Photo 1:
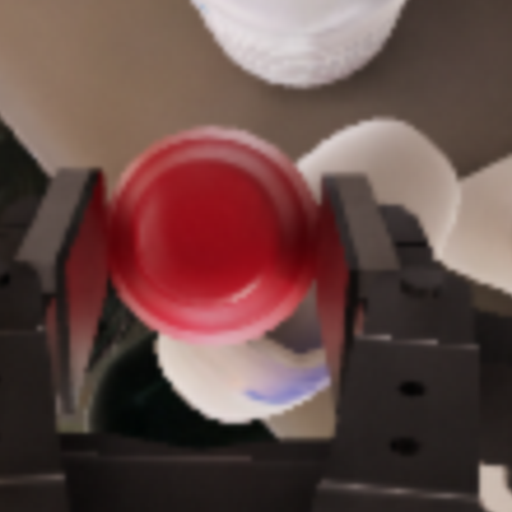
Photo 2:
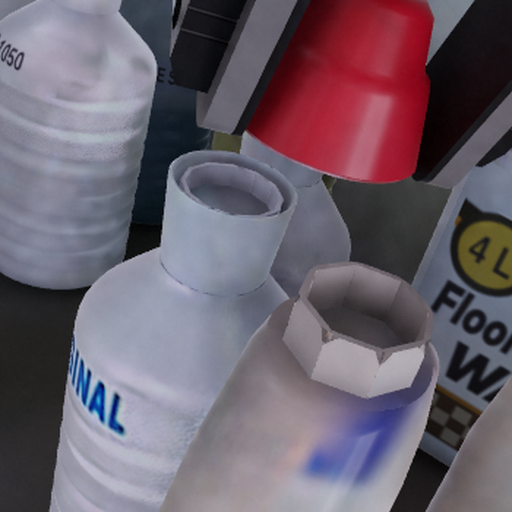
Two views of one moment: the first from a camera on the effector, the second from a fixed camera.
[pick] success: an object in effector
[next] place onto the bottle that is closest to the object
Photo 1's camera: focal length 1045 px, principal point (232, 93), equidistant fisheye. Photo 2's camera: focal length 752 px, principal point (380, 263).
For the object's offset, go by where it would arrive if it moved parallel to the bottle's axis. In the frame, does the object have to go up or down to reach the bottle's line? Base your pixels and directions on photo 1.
It has to go down in the frame.

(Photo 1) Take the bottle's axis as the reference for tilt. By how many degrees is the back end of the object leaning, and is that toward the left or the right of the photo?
4°, toward the right.

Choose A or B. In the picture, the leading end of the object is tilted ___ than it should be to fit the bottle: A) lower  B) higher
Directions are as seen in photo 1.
A

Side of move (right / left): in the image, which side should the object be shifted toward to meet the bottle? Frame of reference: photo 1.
Right
